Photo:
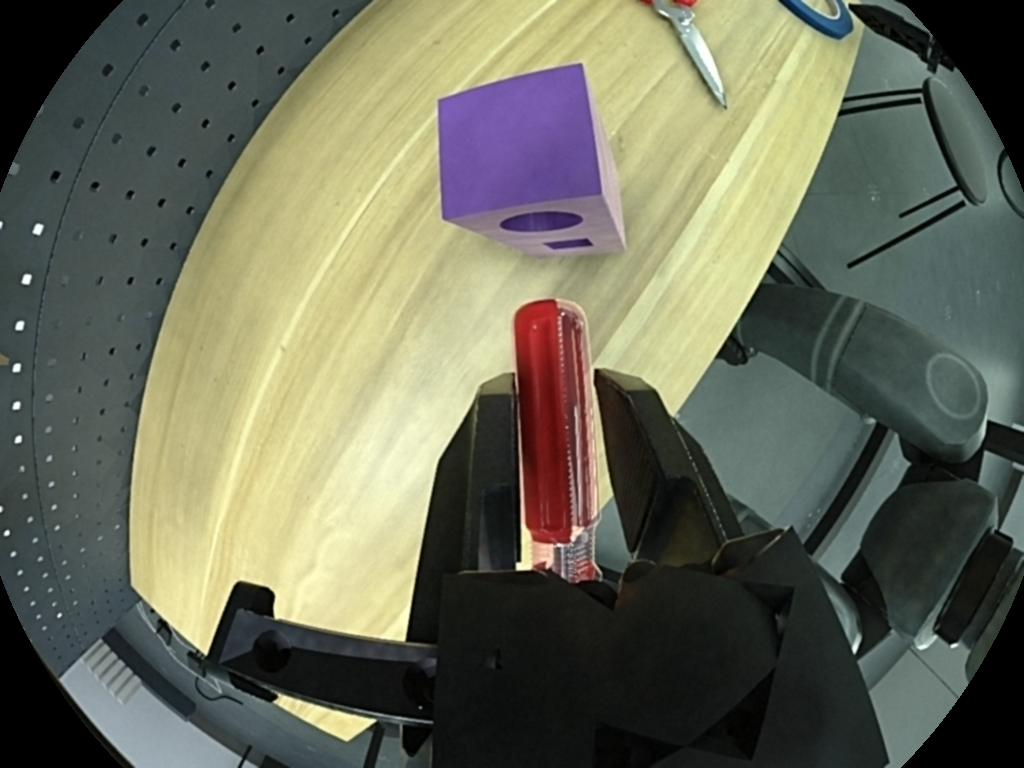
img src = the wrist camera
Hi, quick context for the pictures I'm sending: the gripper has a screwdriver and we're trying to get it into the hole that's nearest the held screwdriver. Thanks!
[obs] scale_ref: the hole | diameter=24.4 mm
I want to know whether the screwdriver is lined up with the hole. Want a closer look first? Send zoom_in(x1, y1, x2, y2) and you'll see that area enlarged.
zoom_in(230, 50, 780, 600)
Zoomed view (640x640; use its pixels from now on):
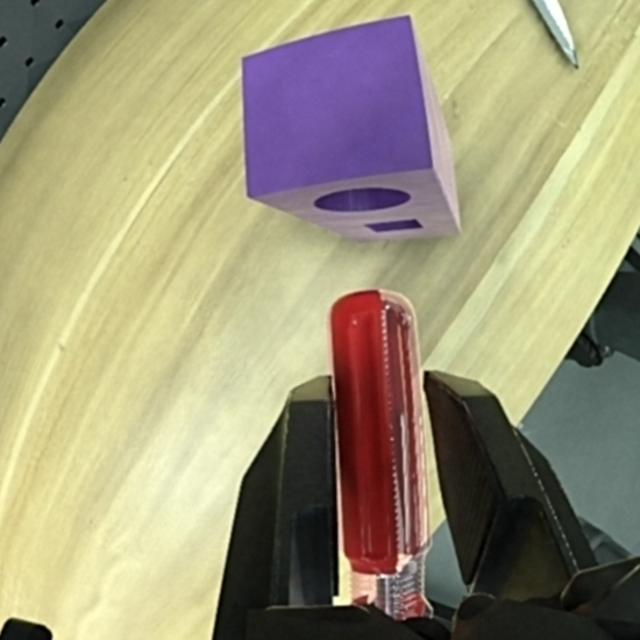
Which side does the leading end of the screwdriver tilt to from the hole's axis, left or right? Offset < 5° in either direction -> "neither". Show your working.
Leading end at (368, 298)
50 mm back along its center line: (382, 500)
If it were straight, that would be at (379, 485)
The difference has a component of 2.8 px right
At about 3.91 px/mm, that's 2.8 / 3.91 = 0.7 mm
Its back end leans asin(0.7 / 50) = 1° that way, so its leading end points left
=> neither
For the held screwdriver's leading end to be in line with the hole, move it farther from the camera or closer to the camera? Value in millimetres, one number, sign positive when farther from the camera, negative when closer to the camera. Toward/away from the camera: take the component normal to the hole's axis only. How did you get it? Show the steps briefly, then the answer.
Leading end at (368, 298), hole at (362, 201)
Gap along the axis ≈ 24.7 mm
Pushed straight in, it lands at (361, 202)
Its miss has a component of 1.5 px farther from the camera
Scale that way ≈ 0.94 px/mm
Offset = 1.5 / 0.94 = 1.6 mm
=> -1.6
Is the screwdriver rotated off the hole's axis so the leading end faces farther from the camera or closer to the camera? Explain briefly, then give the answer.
If it were straight, the screwdriver would be seen about 89° from end-on
It's seen about 71° from end-on
Its back end leans 89 - 71 = 18° closer to the camera, so its leading end points farther from the camera
=> Farther
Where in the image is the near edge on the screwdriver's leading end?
(367, 285)
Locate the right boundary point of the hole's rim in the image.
(411, 198)
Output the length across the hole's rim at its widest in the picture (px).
98
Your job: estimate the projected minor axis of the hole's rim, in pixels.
23
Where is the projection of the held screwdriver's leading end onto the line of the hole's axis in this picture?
(369, 297)
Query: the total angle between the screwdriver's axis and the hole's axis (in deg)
17
